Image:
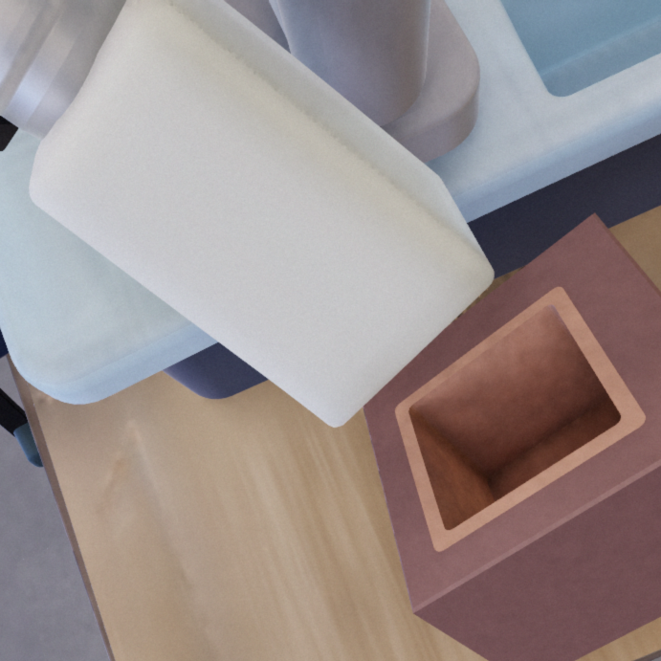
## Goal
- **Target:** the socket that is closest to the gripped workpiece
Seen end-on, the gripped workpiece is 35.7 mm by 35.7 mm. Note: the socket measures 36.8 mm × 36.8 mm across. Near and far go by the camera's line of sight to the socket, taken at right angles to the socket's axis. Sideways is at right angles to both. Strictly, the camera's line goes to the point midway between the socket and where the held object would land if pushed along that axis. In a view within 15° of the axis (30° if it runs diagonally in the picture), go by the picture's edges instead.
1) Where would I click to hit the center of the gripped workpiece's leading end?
x=395, y=304
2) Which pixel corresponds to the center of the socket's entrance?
x=500, y=413
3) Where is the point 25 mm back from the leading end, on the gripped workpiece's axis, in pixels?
x=281, y=215
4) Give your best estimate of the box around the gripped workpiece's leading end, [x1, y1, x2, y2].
[316, 183, 503, 434]
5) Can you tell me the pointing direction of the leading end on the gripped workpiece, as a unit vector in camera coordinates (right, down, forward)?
[0.73, 0.41, 0.54]
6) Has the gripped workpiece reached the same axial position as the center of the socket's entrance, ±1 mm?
No
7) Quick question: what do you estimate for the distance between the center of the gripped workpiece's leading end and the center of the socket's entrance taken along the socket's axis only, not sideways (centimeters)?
3.10
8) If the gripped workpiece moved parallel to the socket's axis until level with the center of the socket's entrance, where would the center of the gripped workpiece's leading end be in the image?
x=491, y=402
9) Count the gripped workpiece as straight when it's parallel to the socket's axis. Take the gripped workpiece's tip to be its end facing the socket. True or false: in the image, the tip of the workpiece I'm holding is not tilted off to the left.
True
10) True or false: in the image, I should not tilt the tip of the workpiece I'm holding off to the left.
False
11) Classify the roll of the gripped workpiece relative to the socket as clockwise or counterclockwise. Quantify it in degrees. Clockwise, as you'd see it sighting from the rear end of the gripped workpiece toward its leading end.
1 deg counterclockwise
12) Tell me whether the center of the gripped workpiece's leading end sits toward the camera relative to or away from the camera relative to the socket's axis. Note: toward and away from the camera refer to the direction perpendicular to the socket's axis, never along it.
Away
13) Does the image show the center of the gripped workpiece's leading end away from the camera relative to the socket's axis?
Yes
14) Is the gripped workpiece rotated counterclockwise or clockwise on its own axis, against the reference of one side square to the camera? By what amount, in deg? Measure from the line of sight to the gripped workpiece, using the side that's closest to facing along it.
16 deg clockwise
